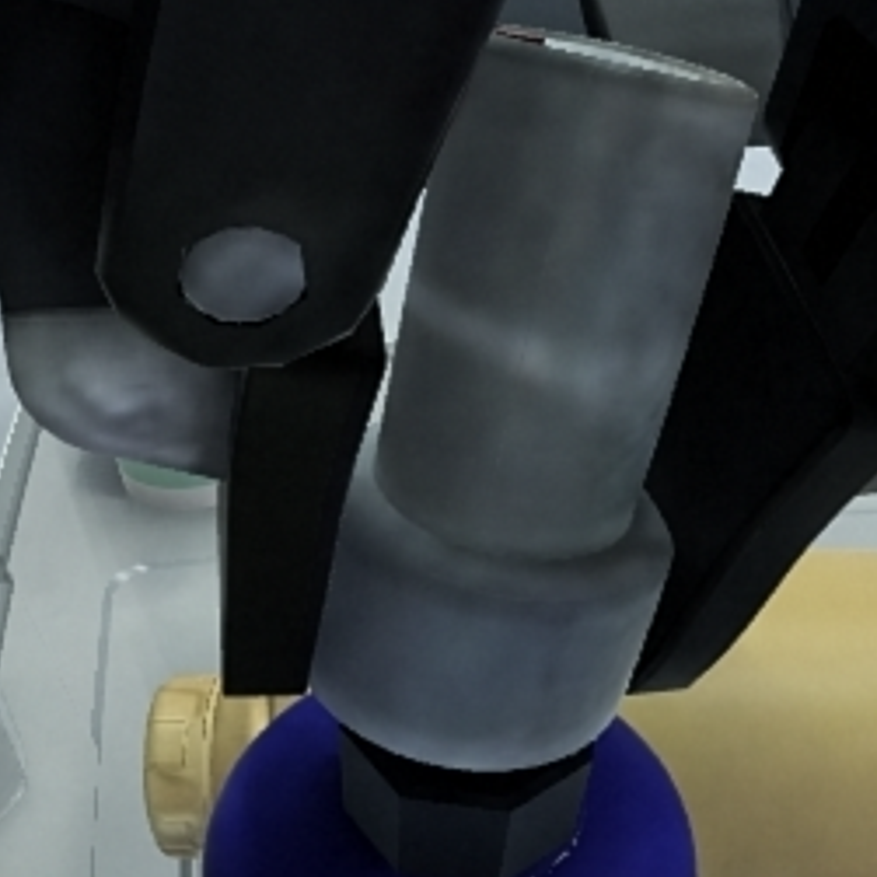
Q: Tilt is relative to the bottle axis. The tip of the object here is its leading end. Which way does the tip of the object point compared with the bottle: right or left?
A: Left
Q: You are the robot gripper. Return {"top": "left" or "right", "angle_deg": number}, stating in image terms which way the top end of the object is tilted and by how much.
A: {"top": "right", "angle_deg": 6}
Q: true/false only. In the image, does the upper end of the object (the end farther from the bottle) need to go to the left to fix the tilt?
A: true
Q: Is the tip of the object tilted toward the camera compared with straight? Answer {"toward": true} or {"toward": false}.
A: {"toward": true}
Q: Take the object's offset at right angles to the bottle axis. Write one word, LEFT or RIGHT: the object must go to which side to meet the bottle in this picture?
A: RIGHT
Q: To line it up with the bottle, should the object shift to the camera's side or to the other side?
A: the camera's side
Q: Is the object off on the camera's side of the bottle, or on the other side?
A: the other side
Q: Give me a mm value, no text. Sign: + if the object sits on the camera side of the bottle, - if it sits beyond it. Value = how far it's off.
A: -1.9
